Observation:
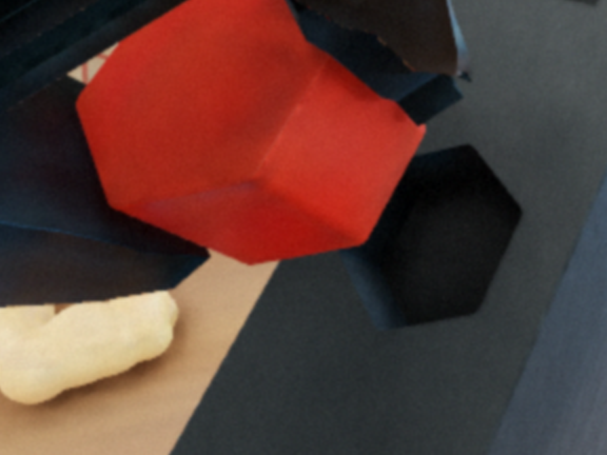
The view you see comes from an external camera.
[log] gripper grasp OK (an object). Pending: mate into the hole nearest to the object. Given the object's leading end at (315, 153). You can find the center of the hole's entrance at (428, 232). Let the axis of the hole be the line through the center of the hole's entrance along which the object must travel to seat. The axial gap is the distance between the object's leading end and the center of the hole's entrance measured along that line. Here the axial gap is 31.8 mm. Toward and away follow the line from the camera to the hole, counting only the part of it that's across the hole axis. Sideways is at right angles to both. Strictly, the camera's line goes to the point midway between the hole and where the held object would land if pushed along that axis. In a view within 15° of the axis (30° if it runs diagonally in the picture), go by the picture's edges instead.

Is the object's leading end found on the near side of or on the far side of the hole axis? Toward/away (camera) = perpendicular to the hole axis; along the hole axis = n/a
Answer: Far side
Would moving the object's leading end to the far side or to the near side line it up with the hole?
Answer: Near side
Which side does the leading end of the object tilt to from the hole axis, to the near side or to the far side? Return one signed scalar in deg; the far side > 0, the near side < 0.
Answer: 3
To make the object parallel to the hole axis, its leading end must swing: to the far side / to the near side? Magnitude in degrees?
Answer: Near side, 3 degrees
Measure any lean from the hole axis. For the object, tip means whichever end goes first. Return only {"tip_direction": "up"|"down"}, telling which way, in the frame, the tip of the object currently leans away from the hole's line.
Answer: {"tip_direction": "down"}
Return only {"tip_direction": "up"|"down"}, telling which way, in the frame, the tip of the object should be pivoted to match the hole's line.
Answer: {"tip_direction": "up"}
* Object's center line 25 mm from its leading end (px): (209, 78)
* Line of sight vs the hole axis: 32 degrees
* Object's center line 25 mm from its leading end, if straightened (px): (198, 79)
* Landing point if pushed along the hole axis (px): (415, 217)
